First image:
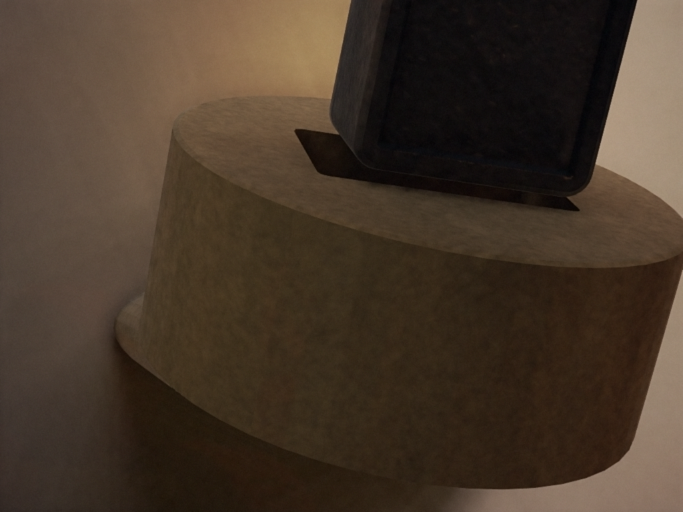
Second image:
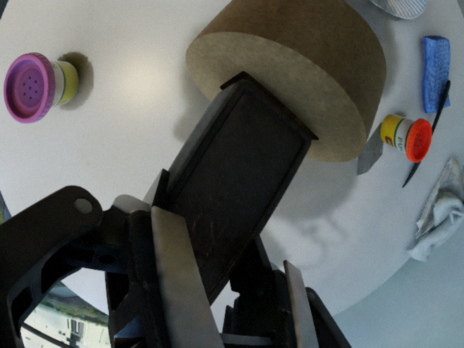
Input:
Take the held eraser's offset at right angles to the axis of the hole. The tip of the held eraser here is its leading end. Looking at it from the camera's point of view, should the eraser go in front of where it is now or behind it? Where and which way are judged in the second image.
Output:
behind
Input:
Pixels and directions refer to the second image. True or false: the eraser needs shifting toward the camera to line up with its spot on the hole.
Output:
False
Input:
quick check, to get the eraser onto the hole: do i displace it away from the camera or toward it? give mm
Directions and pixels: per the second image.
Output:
away from the camera, 5.5 mm
